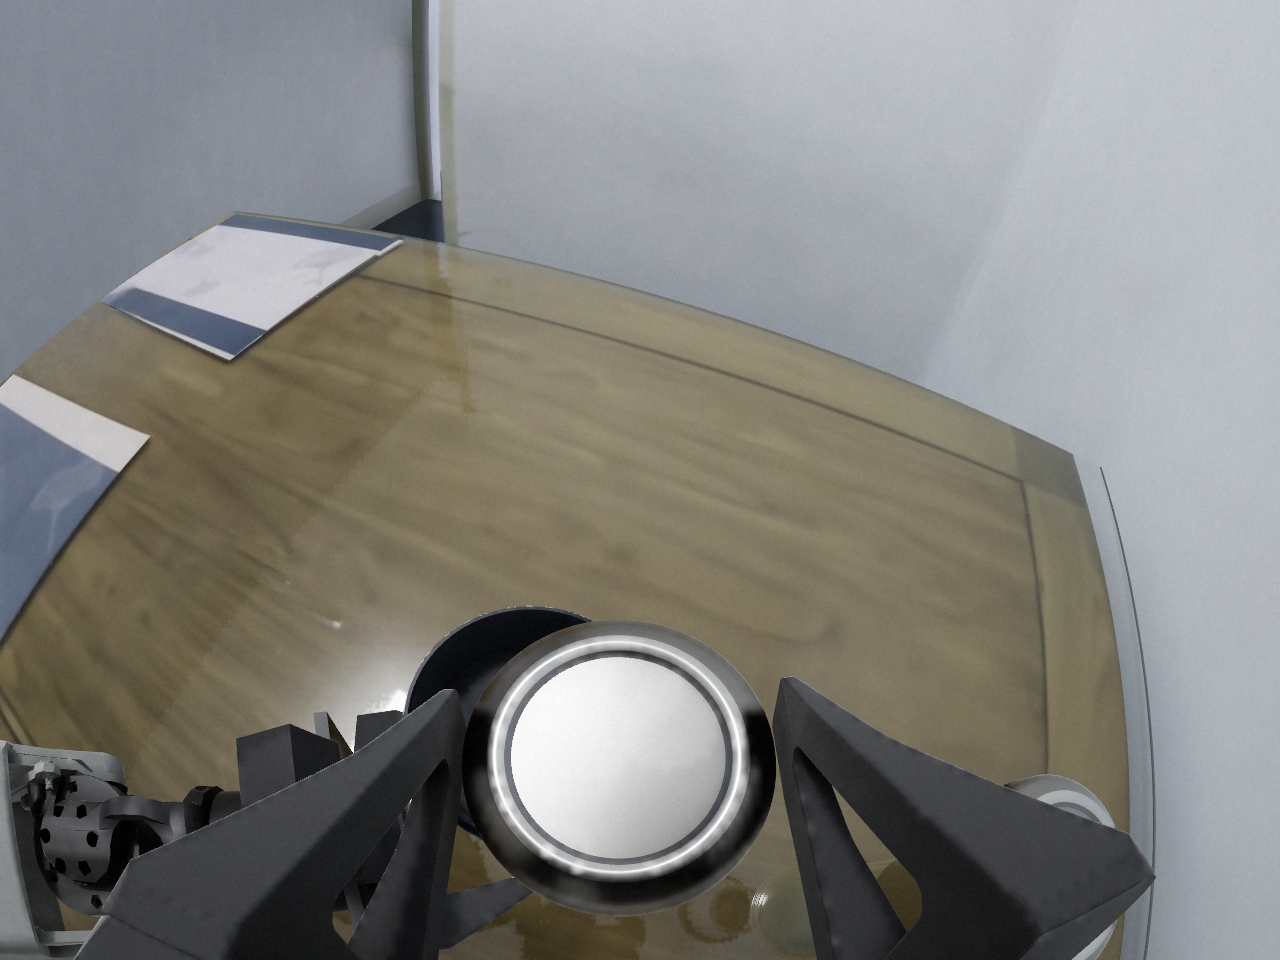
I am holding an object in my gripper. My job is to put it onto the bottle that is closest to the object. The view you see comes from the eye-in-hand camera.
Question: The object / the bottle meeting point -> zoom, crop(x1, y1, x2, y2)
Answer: crop(220, 240, 940, 960)
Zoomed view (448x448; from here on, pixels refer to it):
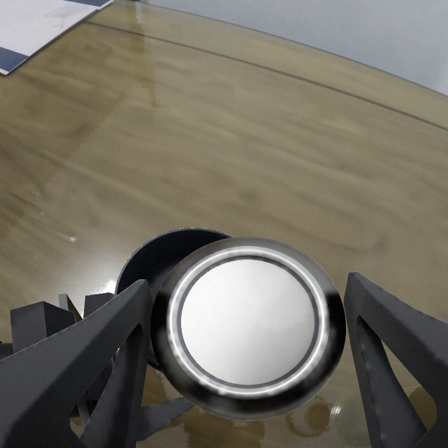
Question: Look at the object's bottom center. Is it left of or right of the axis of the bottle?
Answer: right
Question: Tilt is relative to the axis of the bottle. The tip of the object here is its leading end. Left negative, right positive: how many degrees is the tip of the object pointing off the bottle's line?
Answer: 5°
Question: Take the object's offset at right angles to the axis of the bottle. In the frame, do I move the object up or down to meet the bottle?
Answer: up
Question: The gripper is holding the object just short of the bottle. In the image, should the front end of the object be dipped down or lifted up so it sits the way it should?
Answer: down
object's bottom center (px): [248, 327]
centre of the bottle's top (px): [193, 297]
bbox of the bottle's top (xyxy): [114, 227, 275, 378]
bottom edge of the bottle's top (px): [187, 379]
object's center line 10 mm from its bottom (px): [247, 321]
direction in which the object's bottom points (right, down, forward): [-0.02, 0.65, 0.76]
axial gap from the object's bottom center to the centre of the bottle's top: 5.8 mm
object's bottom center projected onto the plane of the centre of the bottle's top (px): [246, 330]
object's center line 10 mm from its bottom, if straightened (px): [250, 320]
